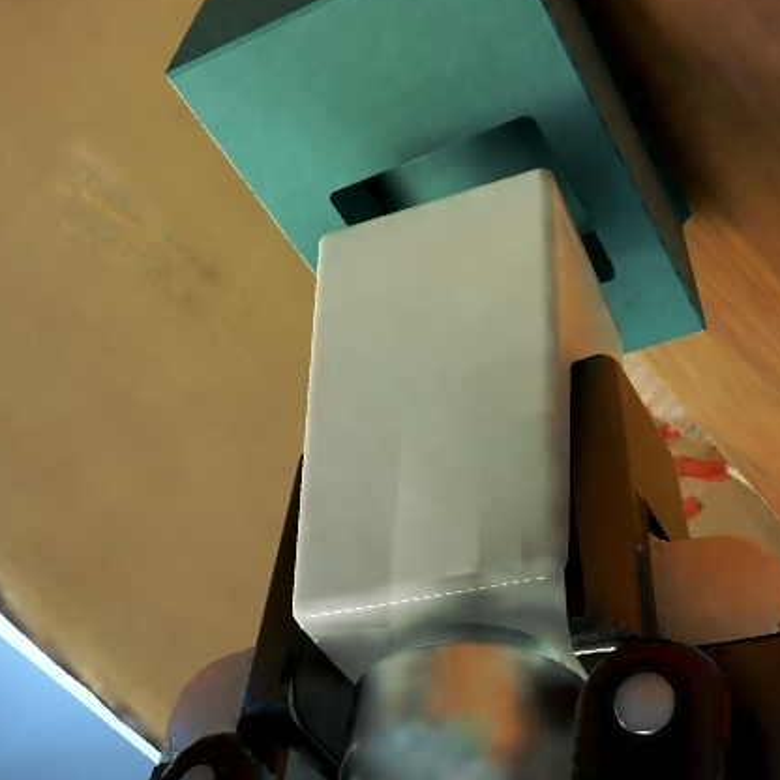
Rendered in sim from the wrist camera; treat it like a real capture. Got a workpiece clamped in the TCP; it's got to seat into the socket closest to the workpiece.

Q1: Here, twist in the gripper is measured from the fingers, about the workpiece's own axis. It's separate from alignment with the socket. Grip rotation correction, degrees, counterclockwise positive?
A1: +6°
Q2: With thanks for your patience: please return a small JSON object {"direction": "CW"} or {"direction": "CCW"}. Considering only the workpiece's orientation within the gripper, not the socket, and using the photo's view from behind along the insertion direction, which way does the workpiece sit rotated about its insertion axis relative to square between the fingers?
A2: {"direction": "CW"}
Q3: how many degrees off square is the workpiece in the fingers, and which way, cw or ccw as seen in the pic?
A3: 6° cw
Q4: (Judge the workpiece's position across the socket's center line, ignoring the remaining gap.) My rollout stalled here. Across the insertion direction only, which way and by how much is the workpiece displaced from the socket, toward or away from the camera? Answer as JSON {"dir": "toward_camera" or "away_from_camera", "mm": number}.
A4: {"dir": "toward_camera", "mm": 5.3}
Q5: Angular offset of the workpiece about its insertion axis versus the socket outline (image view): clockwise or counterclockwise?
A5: clockwise
